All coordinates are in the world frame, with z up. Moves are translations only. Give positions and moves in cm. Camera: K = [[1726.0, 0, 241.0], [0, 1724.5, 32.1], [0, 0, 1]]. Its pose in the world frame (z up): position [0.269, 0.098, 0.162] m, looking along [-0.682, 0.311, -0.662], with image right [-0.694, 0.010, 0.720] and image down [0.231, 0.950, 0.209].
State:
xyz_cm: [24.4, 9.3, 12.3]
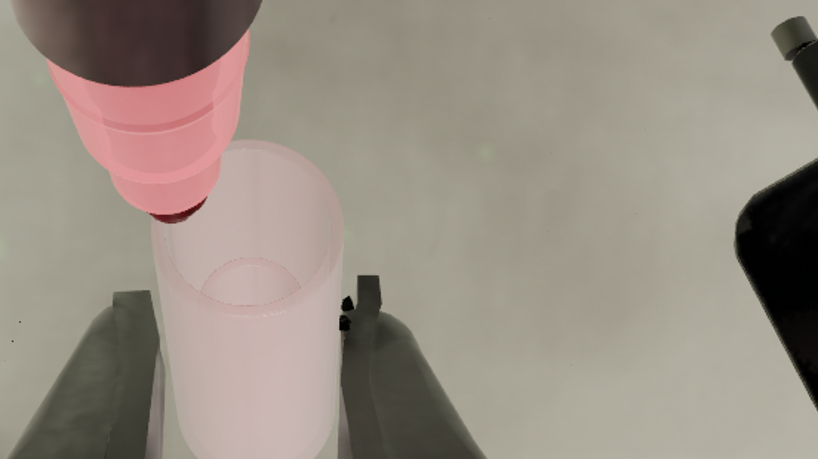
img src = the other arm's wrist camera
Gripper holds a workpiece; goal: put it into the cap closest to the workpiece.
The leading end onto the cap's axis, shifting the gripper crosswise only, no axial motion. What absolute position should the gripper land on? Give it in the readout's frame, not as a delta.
[23.9, 9.0, 12.3]
